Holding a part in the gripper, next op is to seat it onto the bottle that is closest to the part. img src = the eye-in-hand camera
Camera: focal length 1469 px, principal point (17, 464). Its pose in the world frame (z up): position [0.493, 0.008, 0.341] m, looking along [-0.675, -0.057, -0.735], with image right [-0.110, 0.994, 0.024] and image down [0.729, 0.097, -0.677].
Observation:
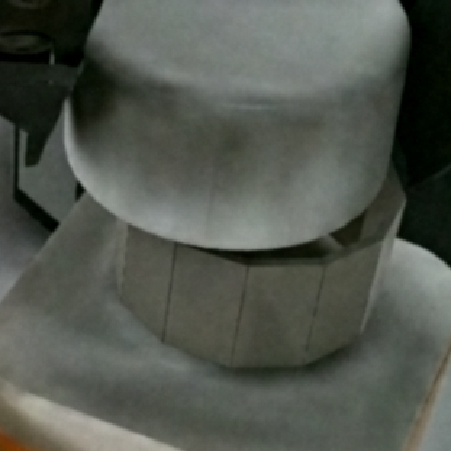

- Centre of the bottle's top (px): (262, 177)
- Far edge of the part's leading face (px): (239, 65)
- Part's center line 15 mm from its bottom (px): (238, 52)
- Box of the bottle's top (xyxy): [124, 99, 404, 267]
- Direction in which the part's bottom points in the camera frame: [-0.02, 0.67, 0.74]
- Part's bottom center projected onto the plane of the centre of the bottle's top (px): (222, 164)

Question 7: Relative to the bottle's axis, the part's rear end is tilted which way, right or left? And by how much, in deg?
0 deg

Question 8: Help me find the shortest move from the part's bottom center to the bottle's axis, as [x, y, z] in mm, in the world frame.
[2.3, 5.4, 0.0]

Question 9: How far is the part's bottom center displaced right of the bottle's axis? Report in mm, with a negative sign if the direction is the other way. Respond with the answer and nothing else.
-5.5

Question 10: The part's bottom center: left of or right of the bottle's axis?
Left

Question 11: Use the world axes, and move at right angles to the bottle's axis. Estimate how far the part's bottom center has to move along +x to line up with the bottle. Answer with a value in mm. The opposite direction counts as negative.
2.3

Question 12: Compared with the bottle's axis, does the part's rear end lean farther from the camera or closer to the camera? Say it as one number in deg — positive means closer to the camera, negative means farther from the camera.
0

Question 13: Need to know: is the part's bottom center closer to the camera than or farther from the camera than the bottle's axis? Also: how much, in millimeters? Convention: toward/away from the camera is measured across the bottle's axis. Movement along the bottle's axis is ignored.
1.8 mm farther

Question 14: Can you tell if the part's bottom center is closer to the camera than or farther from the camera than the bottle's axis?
Farther

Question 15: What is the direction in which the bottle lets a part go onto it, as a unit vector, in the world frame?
[0.00, 0.00, -1.00]
